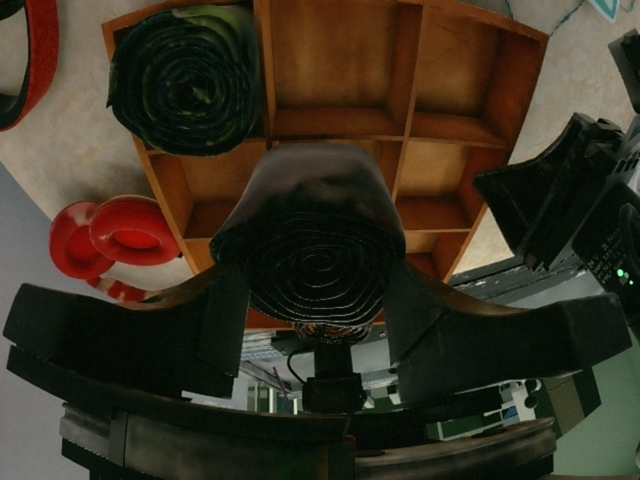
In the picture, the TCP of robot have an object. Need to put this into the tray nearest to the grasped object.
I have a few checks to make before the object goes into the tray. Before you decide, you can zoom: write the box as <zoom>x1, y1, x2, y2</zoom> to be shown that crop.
<zoom>150, 80, 470, 400</zoom>
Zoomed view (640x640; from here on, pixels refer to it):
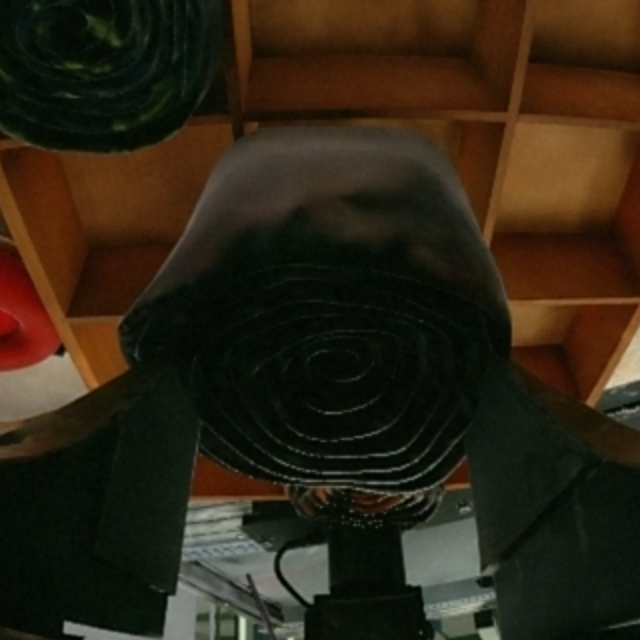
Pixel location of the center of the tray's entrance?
[372, 223]
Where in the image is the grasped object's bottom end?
[333, 241]
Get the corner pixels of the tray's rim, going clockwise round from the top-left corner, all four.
[242, 122], [506, 120], [468, 302], [264, 310]
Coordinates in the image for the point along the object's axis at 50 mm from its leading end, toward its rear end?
[330, 344]
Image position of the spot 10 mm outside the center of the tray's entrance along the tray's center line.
[376, 242]
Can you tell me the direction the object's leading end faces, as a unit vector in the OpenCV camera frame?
[0.01, -0.64, 0.77]
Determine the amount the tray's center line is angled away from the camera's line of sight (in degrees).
38 deg
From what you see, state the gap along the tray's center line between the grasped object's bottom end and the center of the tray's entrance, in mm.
9.9 mm
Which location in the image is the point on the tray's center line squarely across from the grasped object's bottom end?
[375, 242]
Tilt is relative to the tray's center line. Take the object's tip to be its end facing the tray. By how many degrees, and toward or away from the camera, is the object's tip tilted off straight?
8 degrees, away from the camera.
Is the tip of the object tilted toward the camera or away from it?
away
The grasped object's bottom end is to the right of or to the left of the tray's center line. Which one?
Left
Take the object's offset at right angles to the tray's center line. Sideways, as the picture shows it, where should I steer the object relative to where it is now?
Further right
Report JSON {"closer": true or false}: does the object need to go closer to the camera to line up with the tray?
{"closer": false}
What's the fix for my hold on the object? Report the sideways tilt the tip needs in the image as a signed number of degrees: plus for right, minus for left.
-3°
